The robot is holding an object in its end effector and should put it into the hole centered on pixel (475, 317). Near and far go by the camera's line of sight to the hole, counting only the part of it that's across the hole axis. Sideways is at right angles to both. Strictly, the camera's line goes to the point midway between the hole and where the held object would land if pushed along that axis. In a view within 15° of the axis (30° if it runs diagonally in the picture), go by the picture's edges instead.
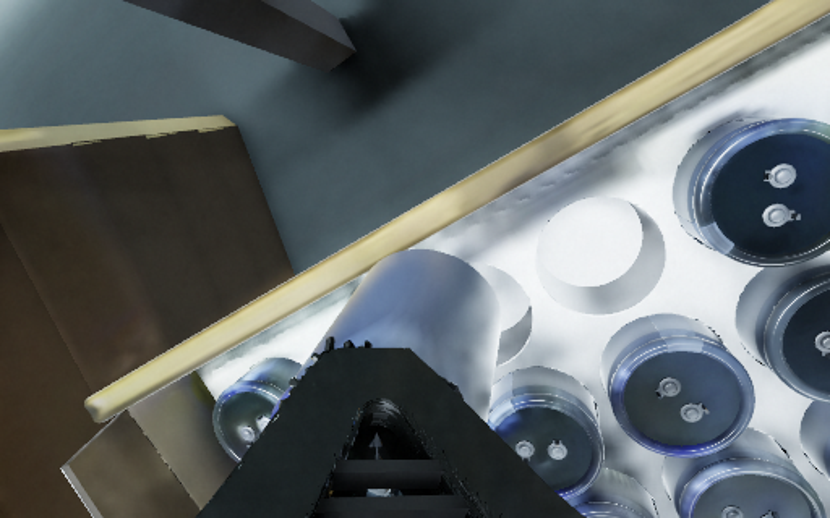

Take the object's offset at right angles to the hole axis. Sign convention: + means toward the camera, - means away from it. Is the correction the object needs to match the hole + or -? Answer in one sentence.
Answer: The correction is -.
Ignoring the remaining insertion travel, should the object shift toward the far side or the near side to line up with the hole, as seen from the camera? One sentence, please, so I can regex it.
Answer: It should shift toward the far side.
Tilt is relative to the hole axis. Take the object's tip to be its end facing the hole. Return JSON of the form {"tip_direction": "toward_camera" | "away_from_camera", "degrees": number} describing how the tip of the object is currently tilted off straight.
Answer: {"tip_direction": "toward_camera", "degrees": 12.5}
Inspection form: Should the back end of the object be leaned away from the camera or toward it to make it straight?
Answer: The back end should be leaned 12.5° toward the camera.
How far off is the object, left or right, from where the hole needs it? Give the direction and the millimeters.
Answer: 13 mm left
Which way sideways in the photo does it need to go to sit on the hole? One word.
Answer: right
